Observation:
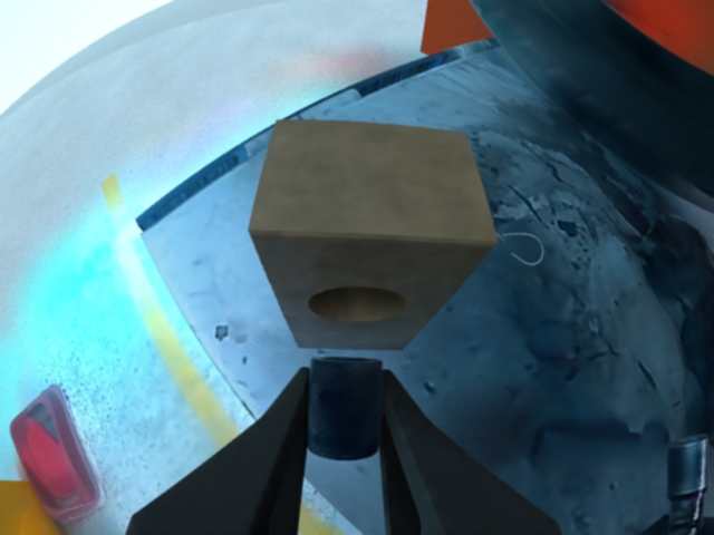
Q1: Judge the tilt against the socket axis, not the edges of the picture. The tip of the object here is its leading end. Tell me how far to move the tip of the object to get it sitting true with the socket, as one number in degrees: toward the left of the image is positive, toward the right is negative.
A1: 1.6°
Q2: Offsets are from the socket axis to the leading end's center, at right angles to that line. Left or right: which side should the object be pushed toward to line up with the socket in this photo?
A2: right
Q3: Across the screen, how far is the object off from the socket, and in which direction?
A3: 3.4 mm to the left
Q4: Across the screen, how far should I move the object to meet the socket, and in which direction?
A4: 3.4 mm to the right
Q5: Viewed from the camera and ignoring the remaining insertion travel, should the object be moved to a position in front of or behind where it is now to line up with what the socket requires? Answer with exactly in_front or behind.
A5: in_front
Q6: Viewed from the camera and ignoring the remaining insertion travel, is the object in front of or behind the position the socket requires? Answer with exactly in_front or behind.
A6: behind
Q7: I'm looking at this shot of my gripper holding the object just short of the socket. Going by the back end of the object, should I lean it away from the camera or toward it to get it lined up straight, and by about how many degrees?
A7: Toward the camera, 14.8°
